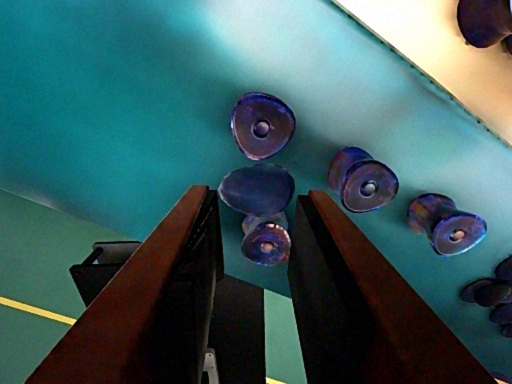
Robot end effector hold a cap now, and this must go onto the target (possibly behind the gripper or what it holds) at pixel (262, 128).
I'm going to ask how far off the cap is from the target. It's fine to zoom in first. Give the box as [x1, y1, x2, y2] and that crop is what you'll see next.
[180, 30, 390, 240]
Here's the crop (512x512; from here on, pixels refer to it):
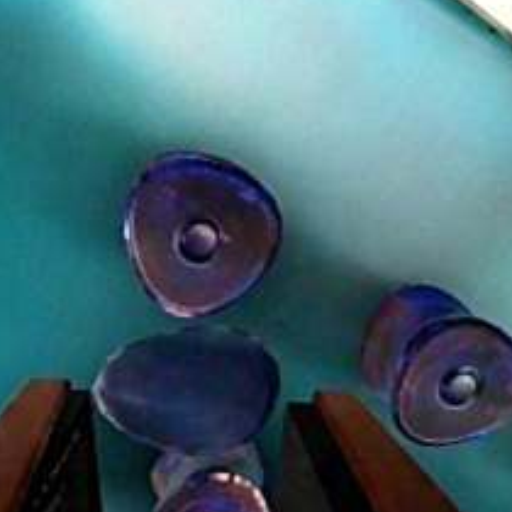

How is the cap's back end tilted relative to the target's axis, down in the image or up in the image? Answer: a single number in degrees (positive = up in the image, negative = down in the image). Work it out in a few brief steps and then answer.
Leading end at (191, 392)
10 mm back along its center line: (191, 465)
If it were straight, that would be at (192, 436)
The difference has a component of 33.2 px down in the image
At about 8.99 px/mm, that's 33.2 / 8.99 = 3.7 mm
Its back end leans asin(3.7 / 10) = 22° that way, so its leading end points up in the image
So: -22

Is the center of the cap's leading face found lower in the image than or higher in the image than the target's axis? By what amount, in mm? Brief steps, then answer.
Leading end at (191, 392), target at (199, 240)
Gap along the axis ≈ 28.8 mm
Pushed straight on, it lands at (188, 314)
Its miss has a component of 74.0 px down in the image
Scale that way ≈ 6.58 px/mm
Offset = 74.0 / 6.58 = 11.2 mm
So: 11.2 mm lower

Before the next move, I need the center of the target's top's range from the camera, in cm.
8.9 cm

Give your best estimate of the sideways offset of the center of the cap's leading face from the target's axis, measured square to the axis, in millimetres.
11.4
